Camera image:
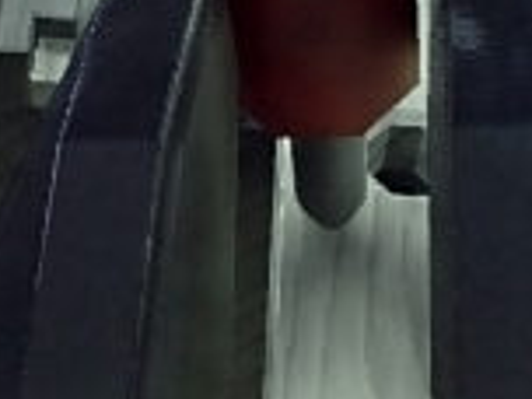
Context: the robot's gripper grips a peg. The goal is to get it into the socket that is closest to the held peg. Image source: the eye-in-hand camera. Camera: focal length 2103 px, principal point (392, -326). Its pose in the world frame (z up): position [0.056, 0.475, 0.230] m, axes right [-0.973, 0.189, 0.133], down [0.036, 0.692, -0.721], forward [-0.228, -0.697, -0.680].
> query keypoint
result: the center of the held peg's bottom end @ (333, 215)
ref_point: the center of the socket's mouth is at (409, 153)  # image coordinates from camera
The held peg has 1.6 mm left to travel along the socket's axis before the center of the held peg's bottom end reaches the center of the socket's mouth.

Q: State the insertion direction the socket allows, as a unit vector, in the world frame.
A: [0.00, 0.00, -1.00]

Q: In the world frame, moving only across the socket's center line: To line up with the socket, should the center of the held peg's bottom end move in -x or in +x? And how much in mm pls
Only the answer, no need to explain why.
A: -x, 8.0 mm

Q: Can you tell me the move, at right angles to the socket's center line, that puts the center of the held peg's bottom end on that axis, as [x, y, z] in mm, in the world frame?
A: [-8.0, -6.2, 0.0]

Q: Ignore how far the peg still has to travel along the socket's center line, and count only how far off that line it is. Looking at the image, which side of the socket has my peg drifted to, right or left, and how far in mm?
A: Left, 5.2 mm

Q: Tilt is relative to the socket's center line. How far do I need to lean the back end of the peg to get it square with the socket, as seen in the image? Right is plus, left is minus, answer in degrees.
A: 8°

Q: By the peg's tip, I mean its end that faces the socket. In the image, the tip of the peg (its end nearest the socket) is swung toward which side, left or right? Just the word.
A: right

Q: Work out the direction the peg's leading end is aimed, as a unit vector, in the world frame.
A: [-0.16, 0.00, -0.99]

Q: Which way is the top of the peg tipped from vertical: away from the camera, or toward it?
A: toward

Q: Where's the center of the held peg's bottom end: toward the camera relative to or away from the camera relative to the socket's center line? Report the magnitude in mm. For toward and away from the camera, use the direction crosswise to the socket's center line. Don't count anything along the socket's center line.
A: toward, 8.8 mm

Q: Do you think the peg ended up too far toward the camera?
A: Yes
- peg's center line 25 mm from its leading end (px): (319, 38)
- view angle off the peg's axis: 31°
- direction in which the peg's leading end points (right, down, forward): [0.02, 0.71, 0.70]
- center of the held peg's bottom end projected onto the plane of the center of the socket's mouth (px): (331, 225)
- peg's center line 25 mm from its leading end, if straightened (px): (370, 33)
